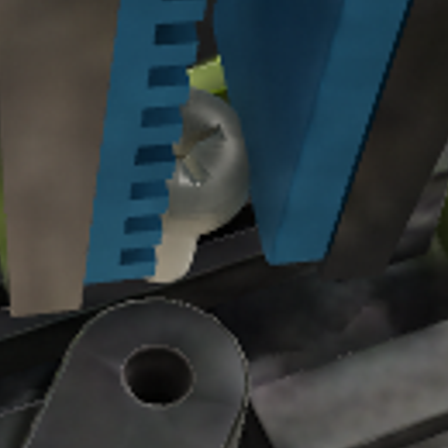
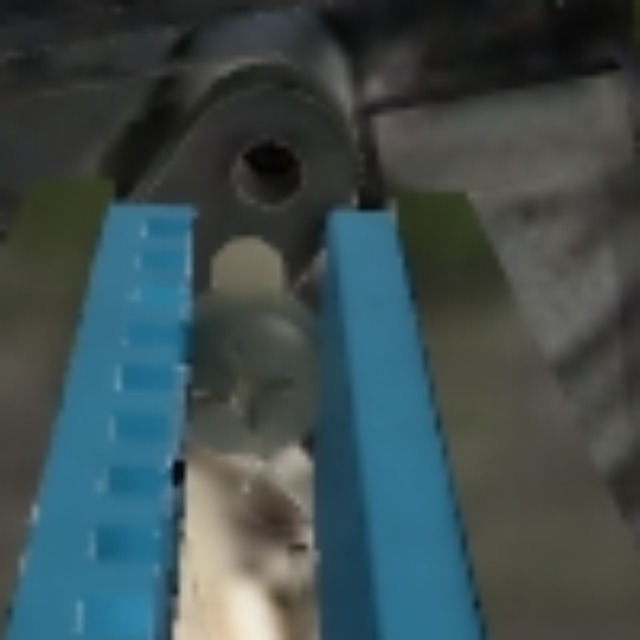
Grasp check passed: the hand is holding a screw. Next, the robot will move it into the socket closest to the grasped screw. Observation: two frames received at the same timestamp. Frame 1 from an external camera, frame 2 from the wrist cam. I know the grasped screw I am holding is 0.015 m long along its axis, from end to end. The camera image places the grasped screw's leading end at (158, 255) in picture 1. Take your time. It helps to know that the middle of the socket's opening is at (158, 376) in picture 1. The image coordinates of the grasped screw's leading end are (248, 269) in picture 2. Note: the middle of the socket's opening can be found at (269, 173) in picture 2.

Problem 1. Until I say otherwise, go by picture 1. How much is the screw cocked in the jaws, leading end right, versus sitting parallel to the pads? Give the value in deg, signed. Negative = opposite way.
0

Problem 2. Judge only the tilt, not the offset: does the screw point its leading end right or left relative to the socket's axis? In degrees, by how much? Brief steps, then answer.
Leading end at (158, 255)
10 mm back along its center line: (172, 185)
If it were straight, that would be at (167, 174)
The difference has a component of 6.1 px right
At about 18.46 px/mm, that's 6.1 / 18.46 = 0.3 mm
Its back end leans asin(0.3 / 10) = 2° that way, so its leading end points left
Answer: 2° left

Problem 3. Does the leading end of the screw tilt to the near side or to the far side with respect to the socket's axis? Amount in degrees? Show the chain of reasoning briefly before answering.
Leading end at (158, 255)
10 mm back along its center line: (172, 185)
If it were straight, that would be at (167, 174)
The difference has a component of 10.1 px to the near side
At about 15.48 px/mm, that's 10.1 / 15.48 = 0.7 mm
Its back end leans asin(0.7 / 10) = 4° that way, so its leading end points to the far side
Answer: 4° to the far side

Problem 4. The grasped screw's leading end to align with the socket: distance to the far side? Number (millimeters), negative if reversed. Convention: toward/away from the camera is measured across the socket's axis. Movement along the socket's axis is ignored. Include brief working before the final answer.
Picture 1: leading end at (158, 255), socket at (158, 376)
Picture 2: leading end at (248, 269), socket at (269, 173)
Let g be the gap along the axis, d the offset away from picture 1's camera, and s the offset to the right in picture 1
s ≈ -0.8 mm
In picture 1 it looks 7.2 mm out along the axis: 0.42 g + 0.91 d = 7.2
In picture 2 it looks 5.3 mm out along the axis: 0.25 g - 0.93 d + 0.28 s = 5.3
Solving: g = 19.0 mm, d = -0.8 mm
Answer: 0.8
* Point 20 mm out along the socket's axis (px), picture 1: (174, 236)
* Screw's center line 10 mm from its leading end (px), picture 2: (245, 343)
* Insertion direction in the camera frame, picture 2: [0.00, -0.30, 0.95]
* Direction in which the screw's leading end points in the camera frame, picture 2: [-0.01, -0.37, 0.93]
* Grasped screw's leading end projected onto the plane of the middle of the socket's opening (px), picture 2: (254, 181)
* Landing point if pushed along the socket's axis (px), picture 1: (144, 385)
